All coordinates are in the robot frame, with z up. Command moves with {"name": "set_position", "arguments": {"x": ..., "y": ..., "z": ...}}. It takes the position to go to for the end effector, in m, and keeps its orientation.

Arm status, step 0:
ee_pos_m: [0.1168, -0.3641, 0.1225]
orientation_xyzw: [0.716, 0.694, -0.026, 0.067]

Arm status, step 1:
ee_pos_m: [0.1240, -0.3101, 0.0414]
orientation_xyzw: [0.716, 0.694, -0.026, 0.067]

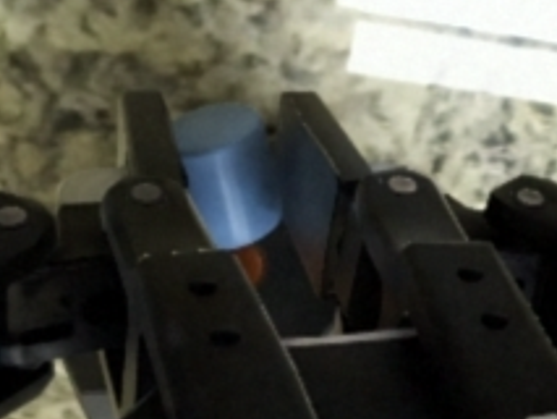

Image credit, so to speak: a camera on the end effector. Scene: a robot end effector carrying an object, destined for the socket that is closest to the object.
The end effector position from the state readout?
[0.1240, -0.3101, 0.0414]
